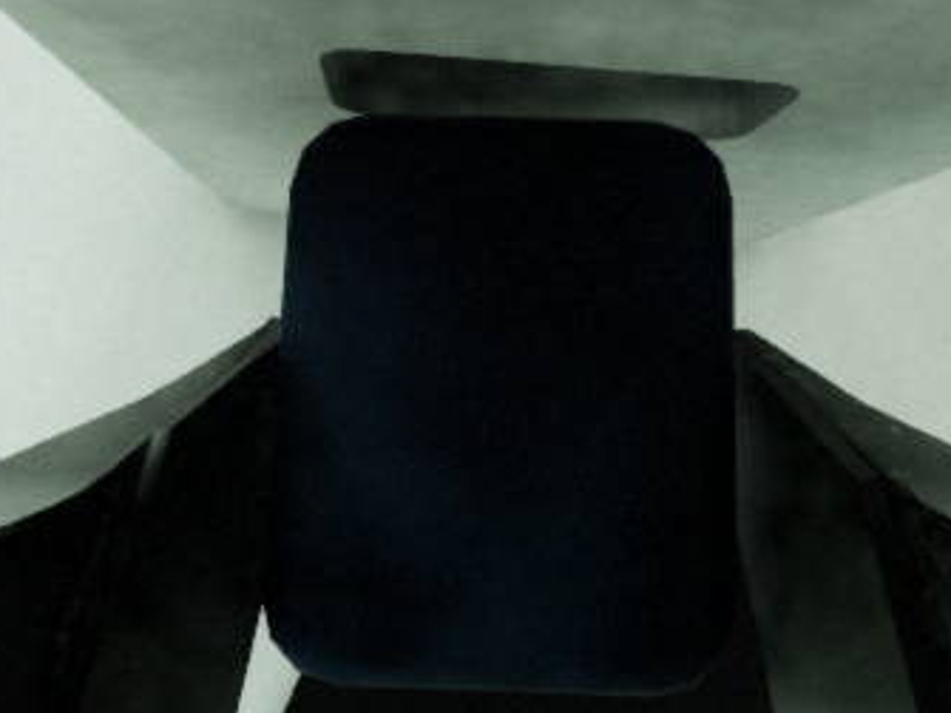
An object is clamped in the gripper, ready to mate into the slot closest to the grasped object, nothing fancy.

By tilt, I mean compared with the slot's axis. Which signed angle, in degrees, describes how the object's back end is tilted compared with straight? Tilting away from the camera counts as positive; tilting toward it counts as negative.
+2.9°

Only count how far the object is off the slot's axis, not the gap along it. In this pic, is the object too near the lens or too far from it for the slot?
Too far

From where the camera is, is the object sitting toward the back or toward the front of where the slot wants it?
back

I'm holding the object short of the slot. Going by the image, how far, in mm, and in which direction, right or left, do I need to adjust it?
6.0 mm, right
